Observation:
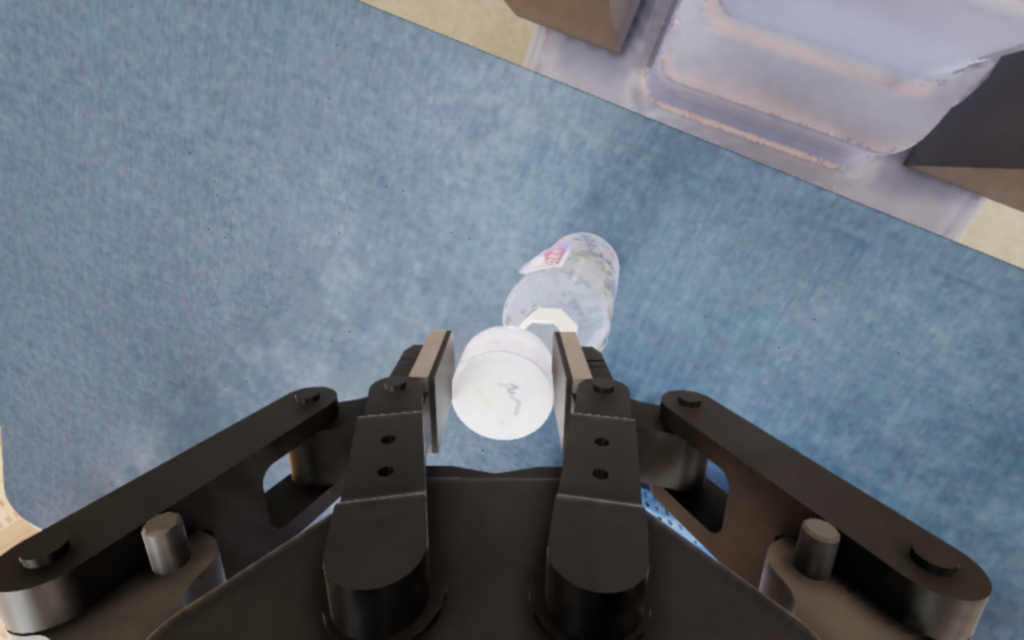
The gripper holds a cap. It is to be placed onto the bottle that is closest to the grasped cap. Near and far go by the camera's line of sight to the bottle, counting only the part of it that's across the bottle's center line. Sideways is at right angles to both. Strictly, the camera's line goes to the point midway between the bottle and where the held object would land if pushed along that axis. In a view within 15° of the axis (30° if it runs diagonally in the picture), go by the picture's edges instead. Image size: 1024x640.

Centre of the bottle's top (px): (542, 348)
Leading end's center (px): (507, 367)
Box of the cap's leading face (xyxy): [462, 324, 553, 406]
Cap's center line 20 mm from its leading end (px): (501, 396)
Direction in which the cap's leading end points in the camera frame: [0.08, -0.37, 0.92]
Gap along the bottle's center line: 40.3 mm
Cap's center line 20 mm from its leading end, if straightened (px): (492, 391)
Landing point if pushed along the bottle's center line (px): (530, 329)
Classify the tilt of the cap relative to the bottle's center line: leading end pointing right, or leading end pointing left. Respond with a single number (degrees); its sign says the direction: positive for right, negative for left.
-10
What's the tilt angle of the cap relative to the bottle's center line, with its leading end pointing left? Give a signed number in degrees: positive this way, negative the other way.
10
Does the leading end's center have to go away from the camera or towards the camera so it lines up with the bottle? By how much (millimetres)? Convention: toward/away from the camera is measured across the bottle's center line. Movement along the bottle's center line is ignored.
Away, 4.8 mm
